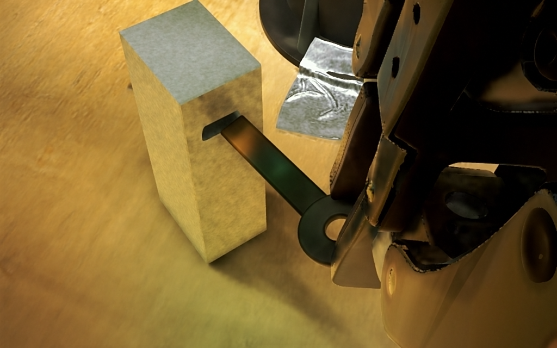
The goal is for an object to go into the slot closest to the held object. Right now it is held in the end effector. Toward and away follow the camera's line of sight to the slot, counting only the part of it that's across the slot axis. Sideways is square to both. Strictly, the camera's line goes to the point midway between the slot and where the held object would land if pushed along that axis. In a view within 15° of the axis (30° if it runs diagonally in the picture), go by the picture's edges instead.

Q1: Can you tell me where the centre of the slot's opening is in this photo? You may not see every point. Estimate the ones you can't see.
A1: [221, 125]

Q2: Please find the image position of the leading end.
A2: [230, 123]

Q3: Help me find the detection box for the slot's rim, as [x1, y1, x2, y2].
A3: [201, 110, 240, 140]

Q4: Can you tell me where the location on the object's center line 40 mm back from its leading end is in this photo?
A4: [325, 214]

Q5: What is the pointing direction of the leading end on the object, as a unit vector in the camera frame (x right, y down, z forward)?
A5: [-0.60, -0.58, 0.55]

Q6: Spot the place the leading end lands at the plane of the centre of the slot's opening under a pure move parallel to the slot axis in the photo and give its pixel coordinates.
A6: [226, 118]

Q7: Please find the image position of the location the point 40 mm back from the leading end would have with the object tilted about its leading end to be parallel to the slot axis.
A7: [320, 225]

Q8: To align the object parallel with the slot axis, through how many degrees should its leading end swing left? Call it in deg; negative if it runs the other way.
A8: -3.7

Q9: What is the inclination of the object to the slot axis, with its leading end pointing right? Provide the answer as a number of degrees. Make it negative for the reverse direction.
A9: -3.7

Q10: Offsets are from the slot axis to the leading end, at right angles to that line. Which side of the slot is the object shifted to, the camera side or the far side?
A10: The camera side, 0.8 mm.

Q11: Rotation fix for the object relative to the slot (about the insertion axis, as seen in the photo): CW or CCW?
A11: CW

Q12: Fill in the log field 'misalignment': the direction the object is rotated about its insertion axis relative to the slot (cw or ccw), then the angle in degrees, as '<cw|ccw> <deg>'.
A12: ccw 15.0

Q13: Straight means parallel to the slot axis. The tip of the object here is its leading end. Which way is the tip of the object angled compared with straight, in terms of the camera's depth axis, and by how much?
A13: Away from the camera, 3.2°
